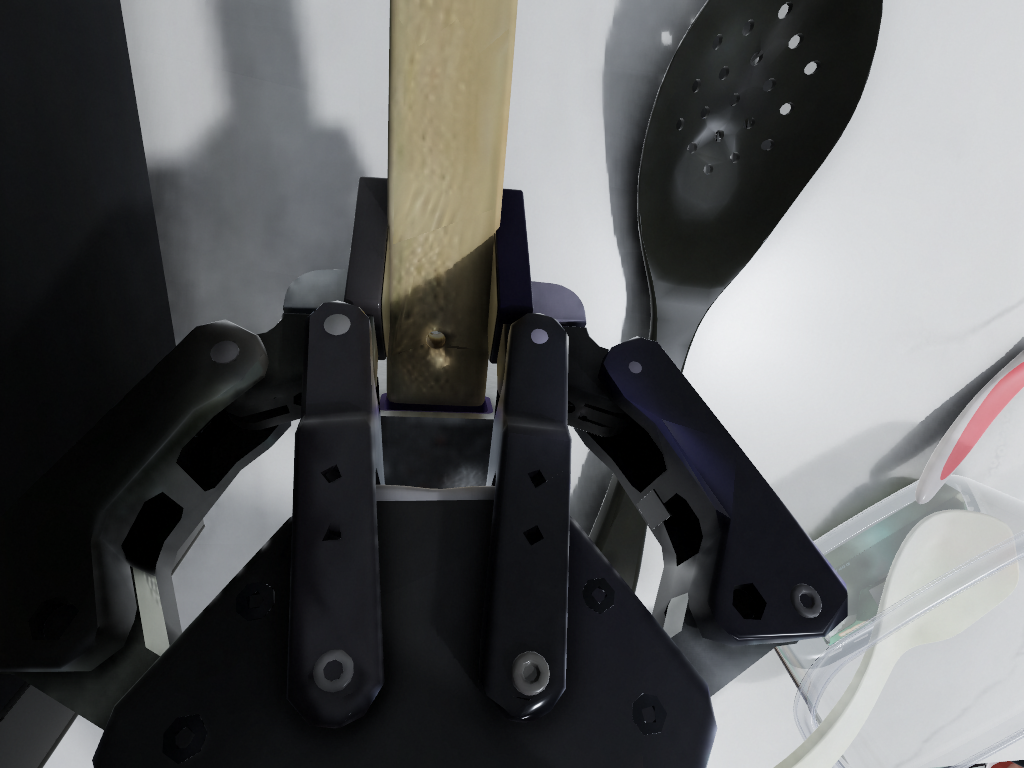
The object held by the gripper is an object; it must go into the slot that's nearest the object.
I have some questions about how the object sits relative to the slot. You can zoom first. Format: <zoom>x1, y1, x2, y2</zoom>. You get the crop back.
<zoom>170, 50, 680, 560</zoom>
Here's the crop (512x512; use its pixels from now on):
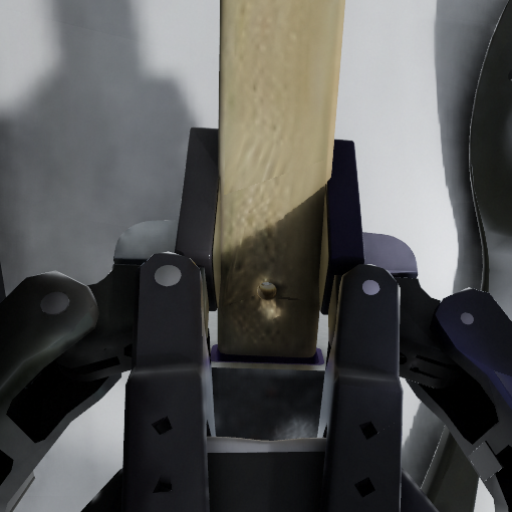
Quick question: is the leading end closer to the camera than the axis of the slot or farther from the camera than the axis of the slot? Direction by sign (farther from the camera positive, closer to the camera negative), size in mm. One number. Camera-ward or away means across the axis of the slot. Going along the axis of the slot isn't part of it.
0.4
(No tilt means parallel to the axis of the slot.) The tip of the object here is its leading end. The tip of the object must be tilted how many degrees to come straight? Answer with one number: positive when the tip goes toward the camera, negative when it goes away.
+8.1°
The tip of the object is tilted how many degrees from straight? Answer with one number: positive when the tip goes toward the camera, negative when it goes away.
-8.1°
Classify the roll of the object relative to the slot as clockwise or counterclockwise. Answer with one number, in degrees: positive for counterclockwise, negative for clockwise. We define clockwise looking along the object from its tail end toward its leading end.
0.4
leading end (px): [267, 349]
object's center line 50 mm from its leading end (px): [277, 153]
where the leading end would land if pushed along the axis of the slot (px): [267, 353]
